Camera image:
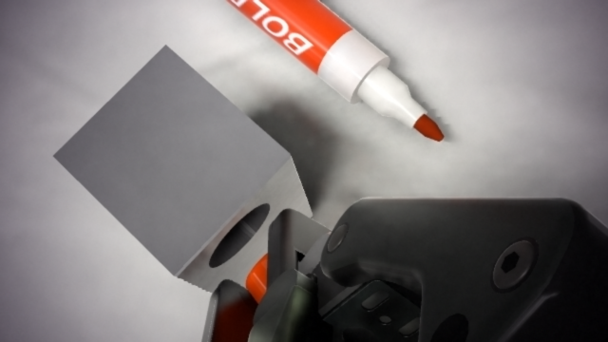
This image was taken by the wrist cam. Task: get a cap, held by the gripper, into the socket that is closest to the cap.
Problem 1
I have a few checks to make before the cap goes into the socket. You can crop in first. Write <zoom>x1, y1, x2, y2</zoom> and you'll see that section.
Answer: <zoom>170, 160, 310, 300</zoom>
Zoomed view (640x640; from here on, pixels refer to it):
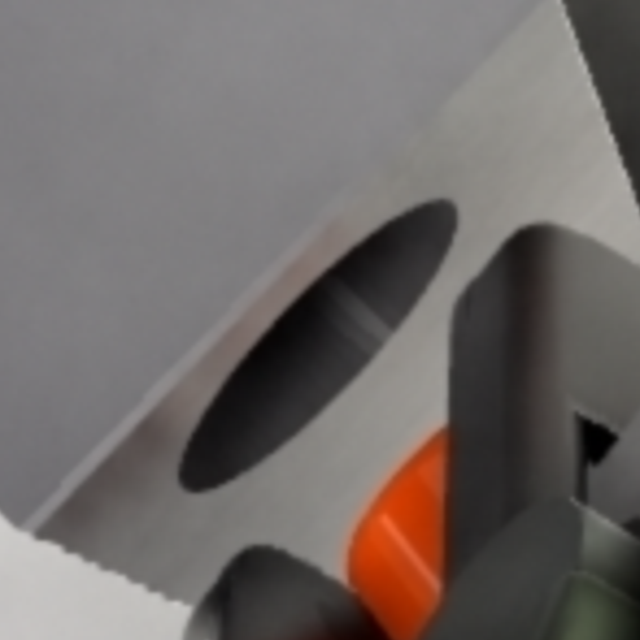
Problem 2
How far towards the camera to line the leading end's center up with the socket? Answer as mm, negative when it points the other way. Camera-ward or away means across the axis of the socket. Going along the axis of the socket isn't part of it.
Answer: 3.0
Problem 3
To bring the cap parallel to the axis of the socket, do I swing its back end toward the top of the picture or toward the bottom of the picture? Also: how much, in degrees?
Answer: 4.5 deg up
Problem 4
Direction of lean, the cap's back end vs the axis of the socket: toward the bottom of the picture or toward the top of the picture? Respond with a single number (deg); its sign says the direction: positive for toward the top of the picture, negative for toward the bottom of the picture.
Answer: -4.5
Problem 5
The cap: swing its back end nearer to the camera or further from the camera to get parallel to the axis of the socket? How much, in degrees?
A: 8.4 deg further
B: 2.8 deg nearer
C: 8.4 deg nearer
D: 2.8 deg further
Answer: A
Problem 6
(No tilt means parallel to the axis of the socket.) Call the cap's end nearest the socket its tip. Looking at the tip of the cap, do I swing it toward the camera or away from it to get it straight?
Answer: Toward
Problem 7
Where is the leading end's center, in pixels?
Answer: (466, 476)
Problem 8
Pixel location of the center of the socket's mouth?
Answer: (321, 346)
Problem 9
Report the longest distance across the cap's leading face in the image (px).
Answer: 317
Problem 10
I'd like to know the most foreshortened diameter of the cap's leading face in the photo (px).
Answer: 104
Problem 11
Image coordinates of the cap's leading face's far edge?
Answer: (502, 511)
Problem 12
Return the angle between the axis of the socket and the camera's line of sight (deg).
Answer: 75.5
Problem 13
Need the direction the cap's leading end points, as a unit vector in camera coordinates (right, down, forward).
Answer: [-0.65, -0.65, 0.39]
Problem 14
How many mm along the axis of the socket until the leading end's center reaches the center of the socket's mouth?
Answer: 9.8 mm
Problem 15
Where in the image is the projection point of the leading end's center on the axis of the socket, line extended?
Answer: (455, 471)
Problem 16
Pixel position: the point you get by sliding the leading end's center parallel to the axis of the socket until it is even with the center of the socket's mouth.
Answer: (334, 353)
